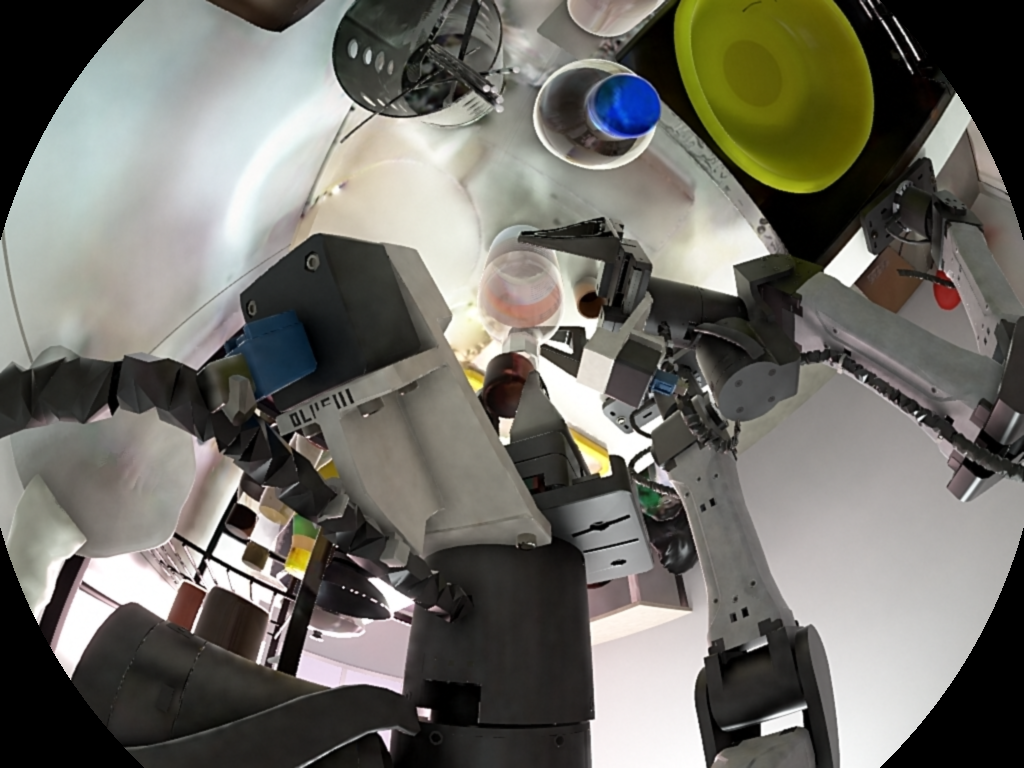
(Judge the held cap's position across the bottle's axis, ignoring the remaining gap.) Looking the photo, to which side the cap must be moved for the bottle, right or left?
Right
